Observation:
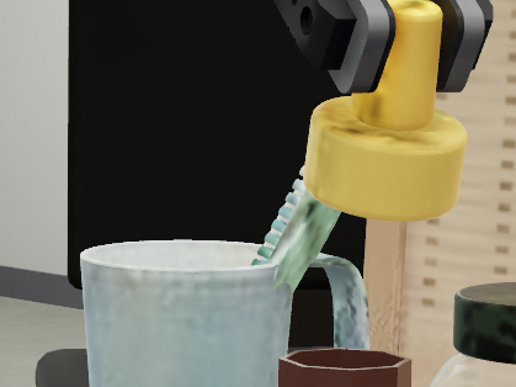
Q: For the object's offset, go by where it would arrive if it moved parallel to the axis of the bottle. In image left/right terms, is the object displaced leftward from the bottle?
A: No
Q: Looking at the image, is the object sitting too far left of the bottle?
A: No
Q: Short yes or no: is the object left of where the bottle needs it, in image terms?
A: No
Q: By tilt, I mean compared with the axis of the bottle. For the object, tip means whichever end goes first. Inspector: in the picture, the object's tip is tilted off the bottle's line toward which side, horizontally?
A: Left
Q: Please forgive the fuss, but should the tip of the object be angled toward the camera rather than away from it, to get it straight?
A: Yes
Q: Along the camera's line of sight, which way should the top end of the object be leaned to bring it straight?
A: Away from the camera
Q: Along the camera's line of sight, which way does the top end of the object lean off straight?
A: Toward the camera
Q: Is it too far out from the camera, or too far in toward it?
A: Too far out from the camera, 11 mm.
